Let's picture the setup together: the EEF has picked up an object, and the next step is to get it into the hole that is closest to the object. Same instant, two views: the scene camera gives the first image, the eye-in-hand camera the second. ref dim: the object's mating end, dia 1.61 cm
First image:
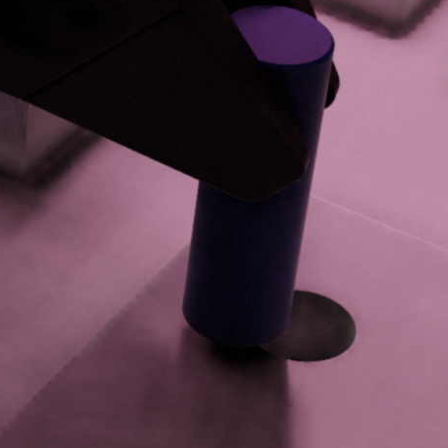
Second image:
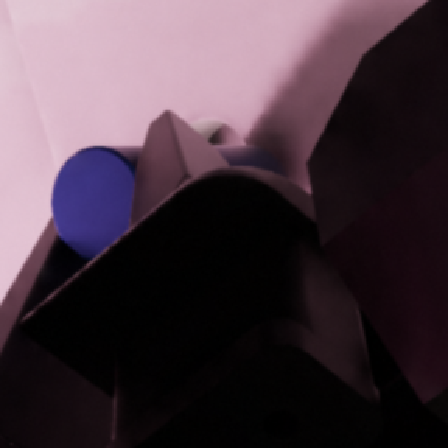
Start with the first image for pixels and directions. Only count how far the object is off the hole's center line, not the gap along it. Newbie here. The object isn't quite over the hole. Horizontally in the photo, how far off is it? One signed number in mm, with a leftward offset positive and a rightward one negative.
+10 mm

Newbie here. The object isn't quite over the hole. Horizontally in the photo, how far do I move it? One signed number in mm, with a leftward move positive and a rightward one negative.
-10 mm

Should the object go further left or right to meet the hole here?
right

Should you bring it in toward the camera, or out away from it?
Out away from it

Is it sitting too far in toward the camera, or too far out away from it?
Too far in toward the camera
